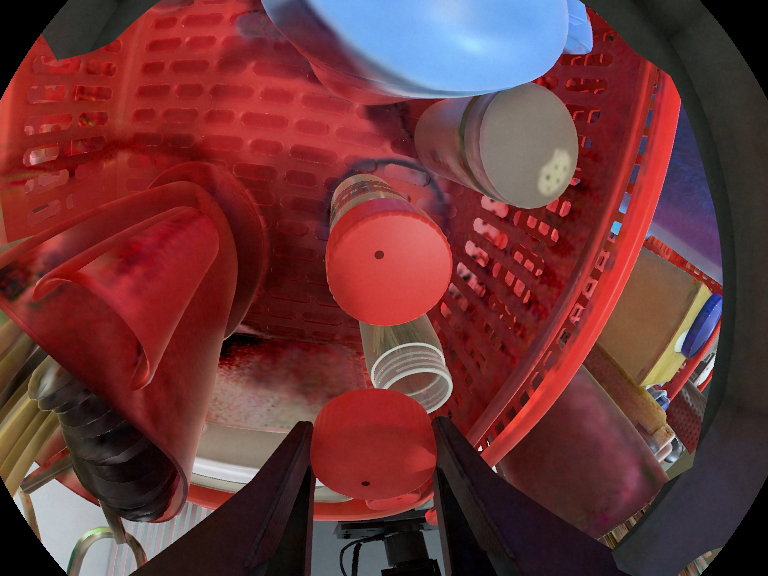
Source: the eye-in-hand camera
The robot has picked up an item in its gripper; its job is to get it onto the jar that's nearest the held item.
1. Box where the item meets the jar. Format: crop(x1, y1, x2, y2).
crop(190, 246, 520, 576)
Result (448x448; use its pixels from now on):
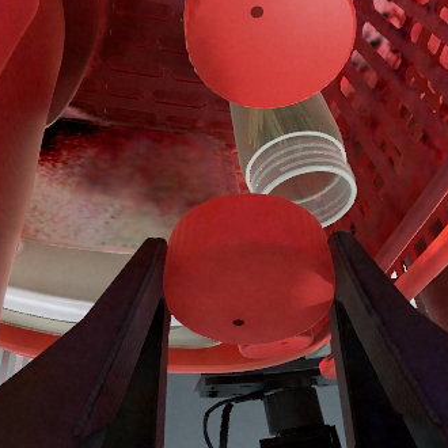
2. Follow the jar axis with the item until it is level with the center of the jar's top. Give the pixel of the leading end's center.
(238, 193)
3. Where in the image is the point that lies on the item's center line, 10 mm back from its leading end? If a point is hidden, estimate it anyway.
(249, 282)
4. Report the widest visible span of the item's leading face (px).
160
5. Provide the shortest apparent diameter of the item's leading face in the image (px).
110
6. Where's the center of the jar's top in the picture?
(307, 204)
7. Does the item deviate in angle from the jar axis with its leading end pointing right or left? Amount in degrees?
4° right
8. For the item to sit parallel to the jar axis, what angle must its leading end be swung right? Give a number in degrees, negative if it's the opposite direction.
-4
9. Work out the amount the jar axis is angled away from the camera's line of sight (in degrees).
53
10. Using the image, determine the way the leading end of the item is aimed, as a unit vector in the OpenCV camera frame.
[-0.05, -0.28, 0.96]
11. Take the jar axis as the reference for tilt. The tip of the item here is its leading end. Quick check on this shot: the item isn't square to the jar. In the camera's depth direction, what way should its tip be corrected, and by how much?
Toward the camera, 14°
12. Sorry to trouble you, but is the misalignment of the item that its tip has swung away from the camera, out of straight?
Yes
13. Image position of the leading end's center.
(248, 255)
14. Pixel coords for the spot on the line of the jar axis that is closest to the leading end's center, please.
(326, 261)
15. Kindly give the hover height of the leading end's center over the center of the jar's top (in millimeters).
23.0
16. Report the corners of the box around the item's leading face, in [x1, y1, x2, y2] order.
[167, 192, 328, 302]
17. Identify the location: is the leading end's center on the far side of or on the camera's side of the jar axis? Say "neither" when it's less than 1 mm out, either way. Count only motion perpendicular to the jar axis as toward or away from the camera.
Camera's side
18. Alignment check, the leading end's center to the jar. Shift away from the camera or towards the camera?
Away
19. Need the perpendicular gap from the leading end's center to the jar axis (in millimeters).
24.7
